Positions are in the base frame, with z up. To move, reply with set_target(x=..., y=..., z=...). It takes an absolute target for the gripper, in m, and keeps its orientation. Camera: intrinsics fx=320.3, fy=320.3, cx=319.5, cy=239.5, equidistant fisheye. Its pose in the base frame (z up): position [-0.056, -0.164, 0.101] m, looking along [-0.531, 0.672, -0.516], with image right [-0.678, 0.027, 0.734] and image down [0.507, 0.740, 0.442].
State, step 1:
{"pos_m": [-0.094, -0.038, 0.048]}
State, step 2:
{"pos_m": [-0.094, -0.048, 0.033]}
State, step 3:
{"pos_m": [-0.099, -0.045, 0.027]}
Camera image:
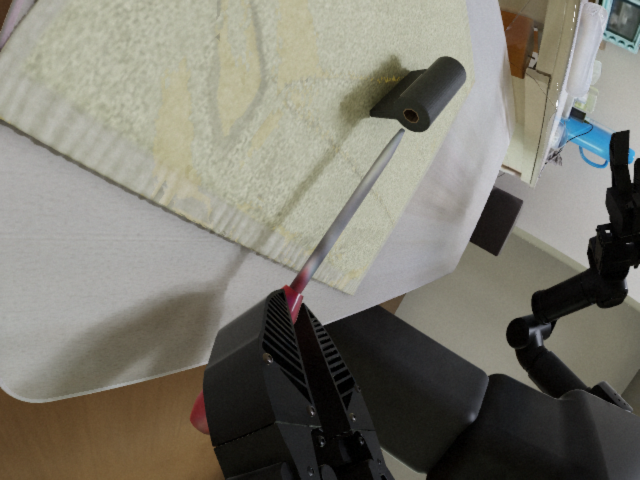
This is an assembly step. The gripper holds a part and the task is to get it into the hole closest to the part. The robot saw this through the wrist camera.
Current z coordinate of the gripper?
0.027
